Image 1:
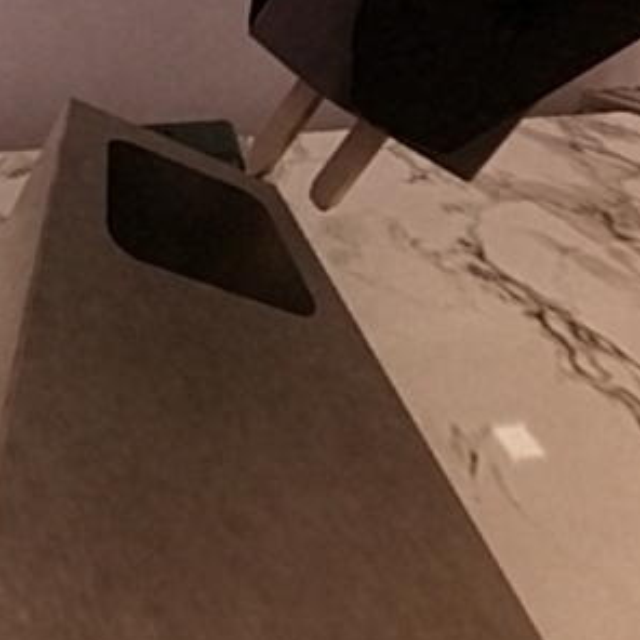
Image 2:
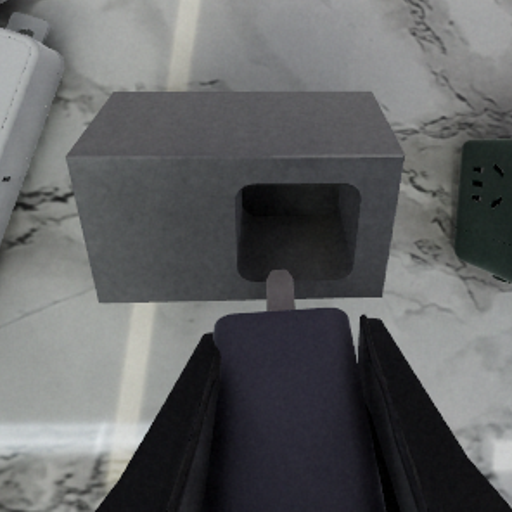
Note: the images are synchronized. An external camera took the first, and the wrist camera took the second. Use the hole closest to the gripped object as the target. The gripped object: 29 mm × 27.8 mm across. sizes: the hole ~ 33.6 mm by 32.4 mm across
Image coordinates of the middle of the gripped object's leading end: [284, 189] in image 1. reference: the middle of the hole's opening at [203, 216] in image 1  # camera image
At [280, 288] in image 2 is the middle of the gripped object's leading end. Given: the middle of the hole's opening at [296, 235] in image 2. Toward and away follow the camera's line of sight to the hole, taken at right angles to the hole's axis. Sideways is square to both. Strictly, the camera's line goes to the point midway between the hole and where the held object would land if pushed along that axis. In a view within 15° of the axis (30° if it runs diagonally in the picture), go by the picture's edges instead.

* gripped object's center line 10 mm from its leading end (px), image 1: [323, 135]
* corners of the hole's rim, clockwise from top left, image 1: [107, 132], [261, 196], [327, 325], [106, 249]
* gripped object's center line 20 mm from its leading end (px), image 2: [284, 371]
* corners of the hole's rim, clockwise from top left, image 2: [234, 184], [363, 182], [351, 279], [237, 282]
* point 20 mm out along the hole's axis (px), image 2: [302, 298]
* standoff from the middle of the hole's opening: 12 mm
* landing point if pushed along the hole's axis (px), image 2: [278, 254]
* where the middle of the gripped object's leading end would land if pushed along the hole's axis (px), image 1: [244, 249]
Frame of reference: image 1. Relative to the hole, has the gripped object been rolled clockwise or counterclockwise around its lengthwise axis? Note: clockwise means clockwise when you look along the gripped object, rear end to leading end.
counterclockwise
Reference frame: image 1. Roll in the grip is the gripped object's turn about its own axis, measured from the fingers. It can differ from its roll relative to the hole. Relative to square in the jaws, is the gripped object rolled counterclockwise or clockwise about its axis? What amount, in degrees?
counterclockwise, 1°
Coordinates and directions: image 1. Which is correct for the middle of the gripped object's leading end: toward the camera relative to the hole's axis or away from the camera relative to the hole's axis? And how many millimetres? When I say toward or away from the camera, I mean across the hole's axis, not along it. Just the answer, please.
toward, 1 mm
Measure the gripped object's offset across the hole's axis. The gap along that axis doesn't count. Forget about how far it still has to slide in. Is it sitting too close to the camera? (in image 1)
Yes
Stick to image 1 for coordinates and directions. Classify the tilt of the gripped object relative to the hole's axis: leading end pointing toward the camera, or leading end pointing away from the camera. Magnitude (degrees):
toward, 2°
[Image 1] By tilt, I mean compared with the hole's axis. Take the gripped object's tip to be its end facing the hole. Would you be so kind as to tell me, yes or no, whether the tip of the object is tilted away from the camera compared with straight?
No
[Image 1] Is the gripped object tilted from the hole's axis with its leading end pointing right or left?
left
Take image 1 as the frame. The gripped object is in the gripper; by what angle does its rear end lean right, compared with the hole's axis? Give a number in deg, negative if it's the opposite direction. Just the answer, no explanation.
3
